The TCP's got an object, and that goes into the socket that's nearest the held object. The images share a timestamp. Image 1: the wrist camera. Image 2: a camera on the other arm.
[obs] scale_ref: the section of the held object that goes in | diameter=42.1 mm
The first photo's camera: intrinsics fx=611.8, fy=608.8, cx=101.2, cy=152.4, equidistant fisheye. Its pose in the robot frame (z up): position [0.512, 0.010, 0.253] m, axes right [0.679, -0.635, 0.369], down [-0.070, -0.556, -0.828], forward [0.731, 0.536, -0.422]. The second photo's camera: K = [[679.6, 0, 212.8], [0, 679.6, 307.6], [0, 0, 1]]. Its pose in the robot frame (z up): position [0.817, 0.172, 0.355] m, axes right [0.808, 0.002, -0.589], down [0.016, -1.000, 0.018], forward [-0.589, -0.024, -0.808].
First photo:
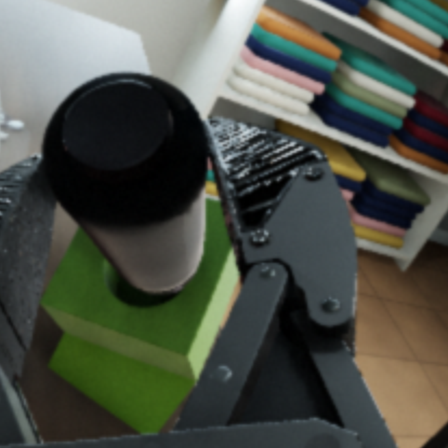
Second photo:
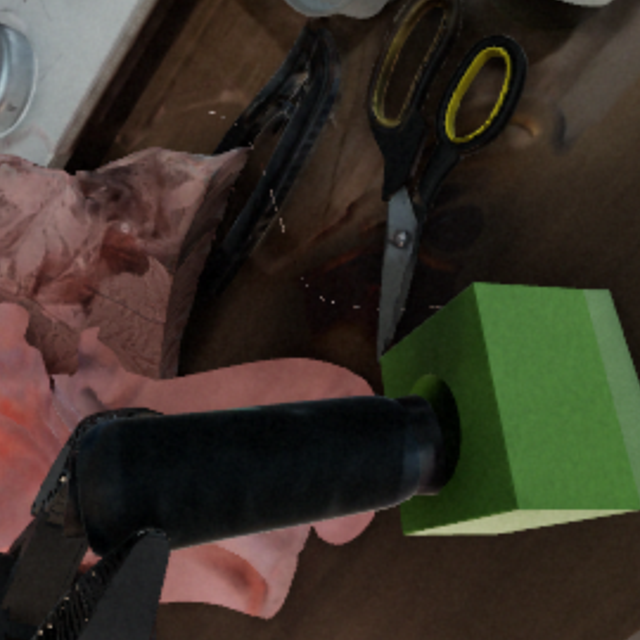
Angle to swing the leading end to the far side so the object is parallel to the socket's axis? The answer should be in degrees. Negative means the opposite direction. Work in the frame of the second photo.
+7
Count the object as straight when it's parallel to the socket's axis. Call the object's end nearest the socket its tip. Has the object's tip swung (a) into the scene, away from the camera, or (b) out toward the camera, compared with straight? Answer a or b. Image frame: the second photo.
b
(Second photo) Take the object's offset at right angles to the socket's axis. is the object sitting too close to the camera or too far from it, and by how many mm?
too close to the camera, 5.1 mm
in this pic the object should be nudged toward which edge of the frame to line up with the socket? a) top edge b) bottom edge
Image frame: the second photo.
a
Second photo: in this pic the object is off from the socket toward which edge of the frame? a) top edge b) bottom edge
b
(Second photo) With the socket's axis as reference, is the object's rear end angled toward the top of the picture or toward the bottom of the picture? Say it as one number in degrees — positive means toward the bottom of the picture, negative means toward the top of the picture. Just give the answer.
+9
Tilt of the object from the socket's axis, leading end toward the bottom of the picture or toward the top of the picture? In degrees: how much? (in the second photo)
9 degrees up
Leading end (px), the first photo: (160, 257)
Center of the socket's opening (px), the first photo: (147, 265)
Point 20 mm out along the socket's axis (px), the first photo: (139, 246)
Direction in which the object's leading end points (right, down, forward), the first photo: [0.18, 0.43, 0.88]
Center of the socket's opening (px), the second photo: (430, 430)
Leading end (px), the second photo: (425, 443)
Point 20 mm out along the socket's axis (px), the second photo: (381, 429)
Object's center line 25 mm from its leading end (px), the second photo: (360, 452)
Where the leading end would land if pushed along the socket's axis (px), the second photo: (437, 443)
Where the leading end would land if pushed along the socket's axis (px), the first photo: (161, 261)
